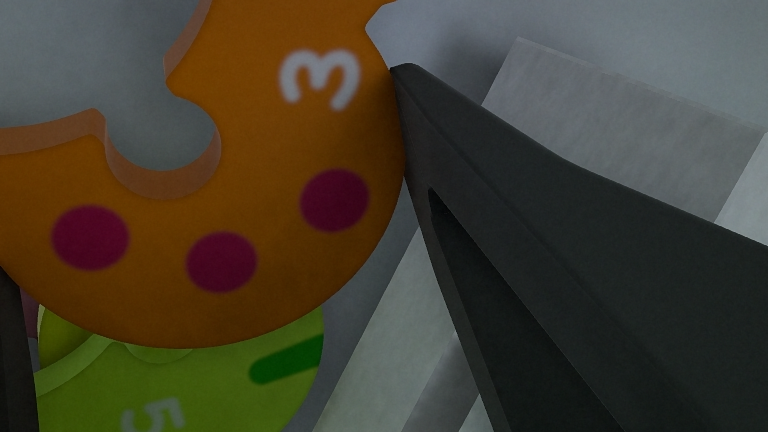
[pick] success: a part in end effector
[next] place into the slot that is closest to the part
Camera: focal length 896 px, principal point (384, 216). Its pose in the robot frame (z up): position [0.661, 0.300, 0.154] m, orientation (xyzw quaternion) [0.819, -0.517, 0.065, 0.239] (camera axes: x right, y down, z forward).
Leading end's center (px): (343, 264)
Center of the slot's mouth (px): (493, 311)
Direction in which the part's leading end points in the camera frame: [0.69, 0.54, 0.49]
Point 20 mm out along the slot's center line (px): (402, 283)
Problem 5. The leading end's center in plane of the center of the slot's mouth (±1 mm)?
No
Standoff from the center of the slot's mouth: 31.3 mm
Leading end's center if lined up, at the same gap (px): (342, 264)
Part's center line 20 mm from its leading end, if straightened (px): (215, 224)
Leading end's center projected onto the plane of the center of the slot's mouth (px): (494, 311)
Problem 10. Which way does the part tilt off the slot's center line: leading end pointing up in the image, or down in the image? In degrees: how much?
16° down
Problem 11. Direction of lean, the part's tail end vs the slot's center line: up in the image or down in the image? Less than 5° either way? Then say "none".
Up
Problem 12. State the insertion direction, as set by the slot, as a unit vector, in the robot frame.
[0.00, -0.97, -0.24]
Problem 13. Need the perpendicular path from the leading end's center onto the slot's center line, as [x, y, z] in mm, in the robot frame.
[-0.1, 0.0, -0.1]
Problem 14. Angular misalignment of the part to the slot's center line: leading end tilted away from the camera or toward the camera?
Toward
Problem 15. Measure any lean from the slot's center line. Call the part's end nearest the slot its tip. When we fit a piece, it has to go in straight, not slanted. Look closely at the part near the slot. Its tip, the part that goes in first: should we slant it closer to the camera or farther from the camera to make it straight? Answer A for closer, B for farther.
B
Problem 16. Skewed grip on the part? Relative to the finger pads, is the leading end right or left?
Right
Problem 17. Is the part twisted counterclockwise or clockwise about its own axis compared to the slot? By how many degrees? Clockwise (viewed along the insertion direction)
12° clockwise
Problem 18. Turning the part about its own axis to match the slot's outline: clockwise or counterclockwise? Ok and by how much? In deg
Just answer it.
12° counterclockwise
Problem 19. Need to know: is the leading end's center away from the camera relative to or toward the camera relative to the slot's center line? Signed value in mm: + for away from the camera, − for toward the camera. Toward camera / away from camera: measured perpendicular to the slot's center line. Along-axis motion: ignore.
-0.1
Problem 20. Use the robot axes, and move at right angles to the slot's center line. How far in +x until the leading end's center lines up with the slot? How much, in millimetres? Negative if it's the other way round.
-0.1
